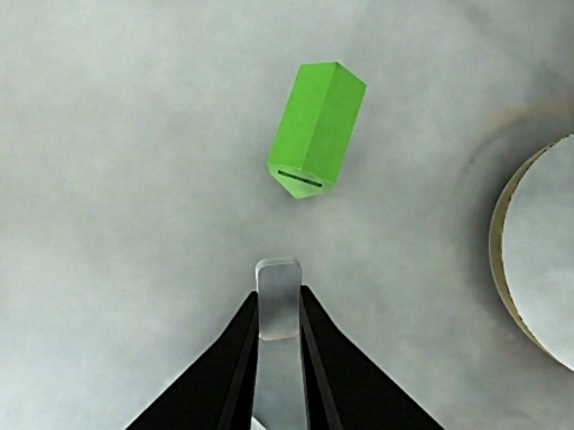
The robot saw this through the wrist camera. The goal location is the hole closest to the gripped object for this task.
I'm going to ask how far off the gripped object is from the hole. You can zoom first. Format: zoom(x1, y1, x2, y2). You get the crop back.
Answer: zoom(170, 140, 440, 410)
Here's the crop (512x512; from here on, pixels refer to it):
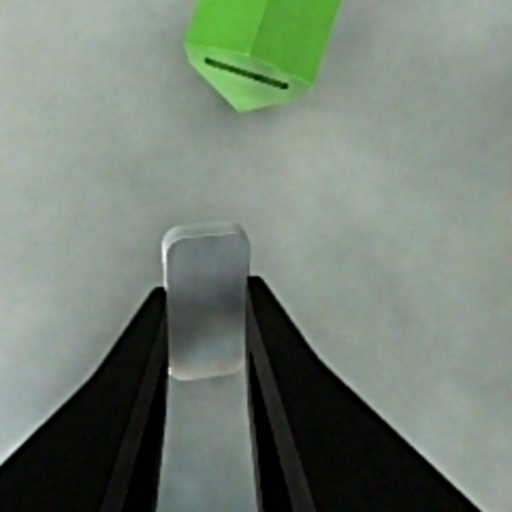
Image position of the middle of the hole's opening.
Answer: x=246, y=73
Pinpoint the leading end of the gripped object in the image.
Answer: x=206, y=228
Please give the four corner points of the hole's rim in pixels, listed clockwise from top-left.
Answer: x=203, y=56, x=289, y=84, x=286, y=90, x=205, y=64
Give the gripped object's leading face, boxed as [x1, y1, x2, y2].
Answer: [166, 219, 246, 238]
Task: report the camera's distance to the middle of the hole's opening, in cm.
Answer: 10.6 cm
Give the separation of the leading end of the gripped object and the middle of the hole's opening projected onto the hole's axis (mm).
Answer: 33
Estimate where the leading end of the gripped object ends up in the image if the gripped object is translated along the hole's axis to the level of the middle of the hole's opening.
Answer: x=256, y=77
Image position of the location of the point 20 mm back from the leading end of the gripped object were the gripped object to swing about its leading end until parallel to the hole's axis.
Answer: x=174, y=322
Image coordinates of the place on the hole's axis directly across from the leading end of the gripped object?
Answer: x=195, y=224
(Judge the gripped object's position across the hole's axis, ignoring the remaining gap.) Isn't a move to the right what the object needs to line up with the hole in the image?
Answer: No
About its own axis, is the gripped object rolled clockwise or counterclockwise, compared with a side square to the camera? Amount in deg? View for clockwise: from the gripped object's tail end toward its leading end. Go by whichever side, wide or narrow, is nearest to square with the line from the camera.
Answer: 9 degrees clockwise
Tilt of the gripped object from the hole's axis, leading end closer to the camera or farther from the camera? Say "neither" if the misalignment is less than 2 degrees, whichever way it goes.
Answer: Closer
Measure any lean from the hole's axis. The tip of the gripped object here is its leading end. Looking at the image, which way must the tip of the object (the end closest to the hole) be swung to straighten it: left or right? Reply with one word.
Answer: right
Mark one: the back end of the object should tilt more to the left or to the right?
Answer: left
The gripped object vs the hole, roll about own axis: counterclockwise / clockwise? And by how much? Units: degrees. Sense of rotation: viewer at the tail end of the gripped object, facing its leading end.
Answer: 16 degrees clockwise
